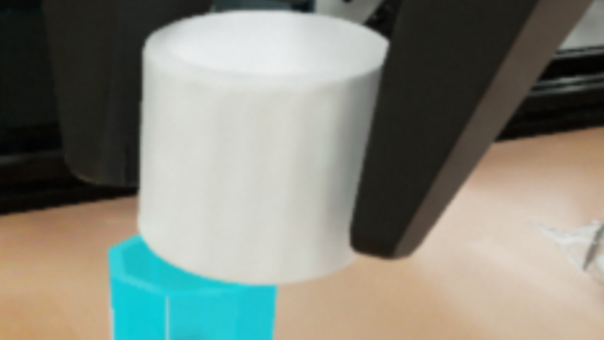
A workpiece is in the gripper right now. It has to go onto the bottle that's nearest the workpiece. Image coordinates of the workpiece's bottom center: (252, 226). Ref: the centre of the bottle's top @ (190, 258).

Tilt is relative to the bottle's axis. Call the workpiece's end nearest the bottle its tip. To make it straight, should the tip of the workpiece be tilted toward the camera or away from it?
The tip should be tilted 5.0° toward the camera.
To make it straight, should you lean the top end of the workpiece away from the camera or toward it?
away
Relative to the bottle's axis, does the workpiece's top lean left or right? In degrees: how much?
Right, 1.0°
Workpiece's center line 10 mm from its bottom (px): (260, 130)
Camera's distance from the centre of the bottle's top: 8.9 cm
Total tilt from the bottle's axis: 5.1°
